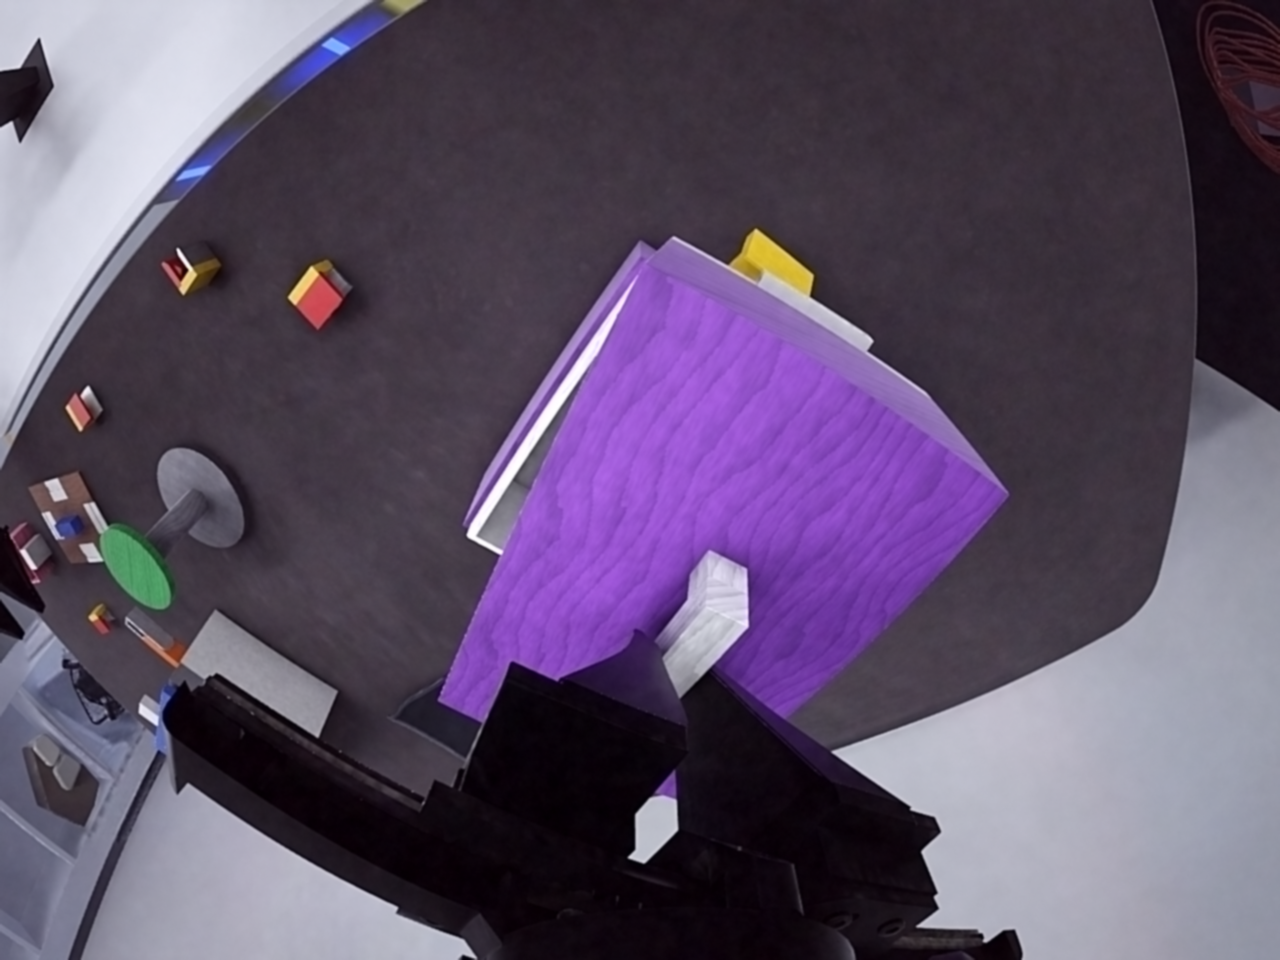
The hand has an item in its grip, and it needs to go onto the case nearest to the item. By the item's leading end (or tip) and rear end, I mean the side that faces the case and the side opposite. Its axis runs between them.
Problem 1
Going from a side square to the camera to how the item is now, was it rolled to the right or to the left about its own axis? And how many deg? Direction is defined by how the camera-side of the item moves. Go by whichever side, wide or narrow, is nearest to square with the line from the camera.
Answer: Right, 23°

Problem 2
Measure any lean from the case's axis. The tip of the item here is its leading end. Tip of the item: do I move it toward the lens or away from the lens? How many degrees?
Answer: Toward the lens, 3°

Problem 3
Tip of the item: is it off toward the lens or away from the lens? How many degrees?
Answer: Away from the lens, 3°

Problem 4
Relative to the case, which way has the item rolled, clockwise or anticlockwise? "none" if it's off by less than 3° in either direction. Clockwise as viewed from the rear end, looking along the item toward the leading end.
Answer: Anticlockwise

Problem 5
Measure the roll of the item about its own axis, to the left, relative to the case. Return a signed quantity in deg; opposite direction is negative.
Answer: 8

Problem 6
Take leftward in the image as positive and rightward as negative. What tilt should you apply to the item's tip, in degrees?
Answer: 8°

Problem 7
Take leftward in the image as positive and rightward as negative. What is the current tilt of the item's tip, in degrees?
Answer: -8°

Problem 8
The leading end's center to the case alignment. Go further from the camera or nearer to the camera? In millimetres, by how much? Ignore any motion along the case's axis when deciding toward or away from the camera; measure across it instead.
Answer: Further, 14.5 mm

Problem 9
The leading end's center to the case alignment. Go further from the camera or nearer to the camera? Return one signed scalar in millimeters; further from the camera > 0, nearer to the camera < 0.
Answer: 14.5

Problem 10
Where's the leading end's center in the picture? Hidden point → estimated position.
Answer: x=687, y=501

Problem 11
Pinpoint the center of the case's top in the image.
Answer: x=628, y=473

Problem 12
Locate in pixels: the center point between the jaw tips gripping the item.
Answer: x=665, y=649

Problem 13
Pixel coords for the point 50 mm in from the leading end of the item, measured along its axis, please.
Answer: x=676, y=579

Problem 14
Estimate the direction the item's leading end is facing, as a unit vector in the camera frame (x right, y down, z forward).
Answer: [0.14, -0.48, 0.86]

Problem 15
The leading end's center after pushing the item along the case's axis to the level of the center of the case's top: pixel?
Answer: x=679, y=444
